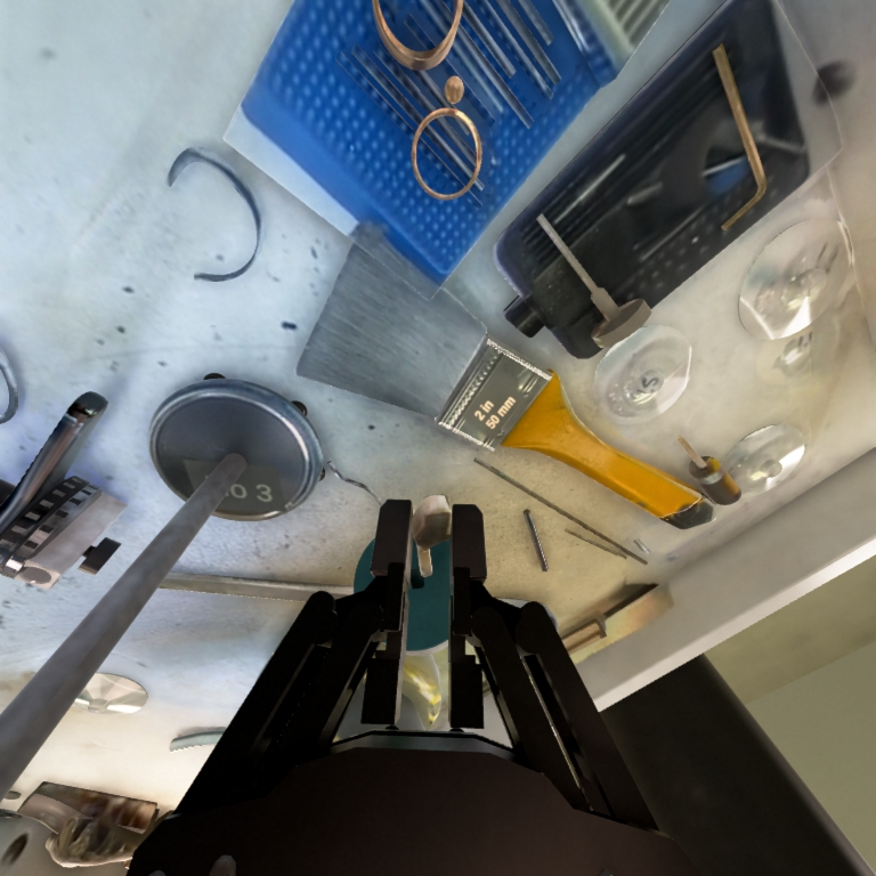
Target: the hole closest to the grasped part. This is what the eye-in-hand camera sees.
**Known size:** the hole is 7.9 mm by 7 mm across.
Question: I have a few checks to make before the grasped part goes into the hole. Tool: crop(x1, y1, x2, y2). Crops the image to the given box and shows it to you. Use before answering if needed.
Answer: crop(370, 510, 490, 630)
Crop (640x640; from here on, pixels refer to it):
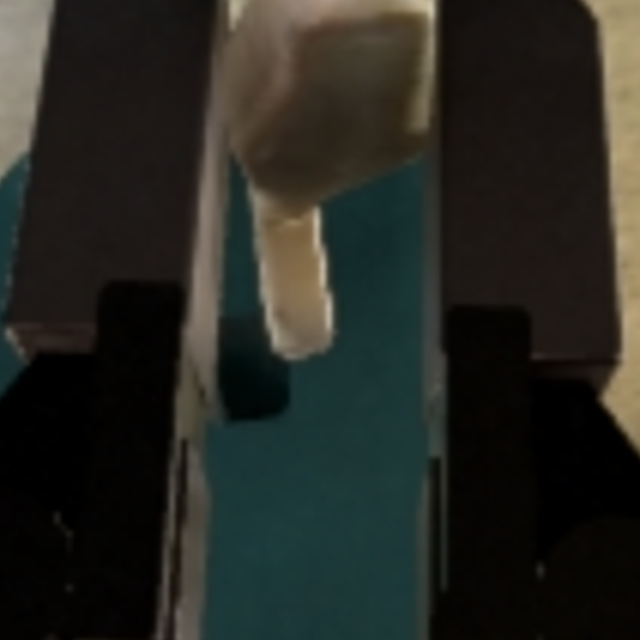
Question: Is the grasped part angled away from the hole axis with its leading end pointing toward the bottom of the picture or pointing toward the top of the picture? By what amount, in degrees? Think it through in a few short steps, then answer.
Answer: Leading end at (299, 321)
50 mm back along its center line: (273, 99)
If it were straight, that would be at (271, 87)
The difference has a component of 12.1 px toward the bottom of the picture
At about 17.84 px/mm, that's 12.1 / 17.84 = 0.7 mm
Its tail end leans asin(0.7 / 50) = 1° that way, so its leading end points toward the top of the picture
Answer: up, 1°
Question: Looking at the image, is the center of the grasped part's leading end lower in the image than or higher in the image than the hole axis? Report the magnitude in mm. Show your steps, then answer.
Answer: Leading end at (299, 321), hole at (242, 367)
Gap along the axis ≈ 3.8 mm
Pushed straight in, it lands at (300, 333)
Its miss has a component of 34.3 px toward the top of the picture
Scale that way ≈ 13.45 px/mm
Offset = 34.3 / 13.45 = 2.6 mm
Answer: higher, 2.6 mm
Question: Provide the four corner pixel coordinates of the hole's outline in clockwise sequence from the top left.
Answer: (194, 321), (282, 309), (292, 415), (201, 427)
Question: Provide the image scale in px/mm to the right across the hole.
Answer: 12.8
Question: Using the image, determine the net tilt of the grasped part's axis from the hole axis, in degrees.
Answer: 1°
